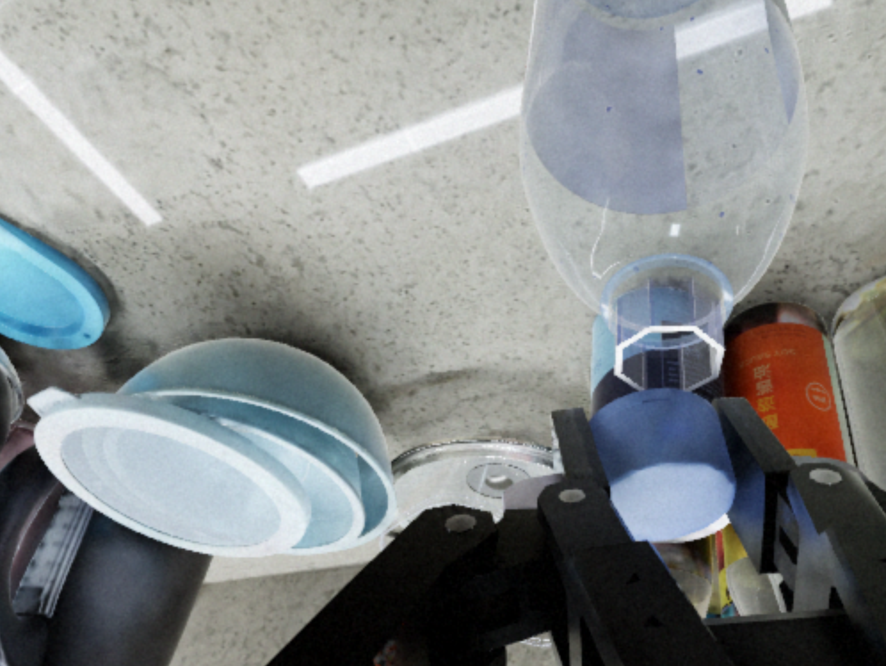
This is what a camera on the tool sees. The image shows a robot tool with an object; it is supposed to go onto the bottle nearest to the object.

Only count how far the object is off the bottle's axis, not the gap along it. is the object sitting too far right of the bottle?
no

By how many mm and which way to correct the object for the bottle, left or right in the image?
4.4 mm right

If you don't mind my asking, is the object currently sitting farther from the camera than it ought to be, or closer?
farther

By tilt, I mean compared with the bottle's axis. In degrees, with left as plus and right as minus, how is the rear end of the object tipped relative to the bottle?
-9°

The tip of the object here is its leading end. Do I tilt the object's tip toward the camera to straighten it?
Yes.

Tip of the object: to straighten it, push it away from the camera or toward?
Toward

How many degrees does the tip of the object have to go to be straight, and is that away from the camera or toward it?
4°, toward the camera
